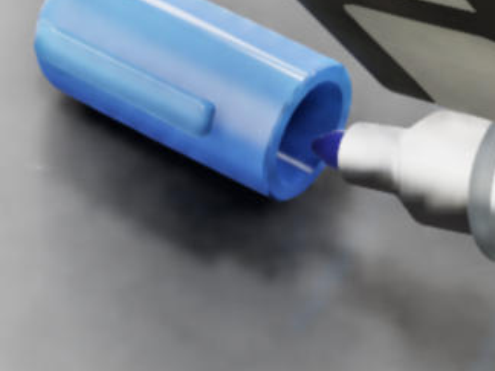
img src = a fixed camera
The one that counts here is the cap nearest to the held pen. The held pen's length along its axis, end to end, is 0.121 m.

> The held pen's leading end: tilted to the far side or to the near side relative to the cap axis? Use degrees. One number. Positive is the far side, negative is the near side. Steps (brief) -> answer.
If it were straight, the held pen would be seen about 65° from end-on
It's seen about 53° from end-on
Its tail end leans 65 - 53 = 12° to the near side, so its leading end points to the far side
So: 12
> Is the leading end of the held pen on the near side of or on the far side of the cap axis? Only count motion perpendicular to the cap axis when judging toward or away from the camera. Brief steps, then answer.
Leading end at [313, 145], cap at [310, 133]
Gap along the axis ≈ 1.6 mm
Pushed straight in, it lands at [301, 139]
Its miss has a component of 4.5 px to the near side
Scale that way ≈ 3.67 px/mm
Offset = 4.5 / 3.67 = 1.2 mm
So: Near side
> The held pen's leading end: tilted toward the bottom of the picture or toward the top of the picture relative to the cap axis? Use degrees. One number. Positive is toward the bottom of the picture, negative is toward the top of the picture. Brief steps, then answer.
Leading end at [313, 145]
20 mm back along its center line: [456, 171]
If it were straight, that would be at [459, 216]
The difference has a component of 38.5 px toward the top of the picture
At about 8.99 px/mm, that's 38.5 / 8.99 = 4.3 mm
Its tail end leans asin(4.3 / 20) = 12° that way, so its leading end points toward the bottom of the picture
So: 12
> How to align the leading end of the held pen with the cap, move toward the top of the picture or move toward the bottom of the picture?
Up
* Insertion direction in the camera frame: [-0.83, -0.41, 0.39]
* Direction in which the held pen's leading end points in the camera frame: [-0.81, -0.16, 0.57]
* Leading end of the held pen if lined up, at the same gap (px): [321, 138]
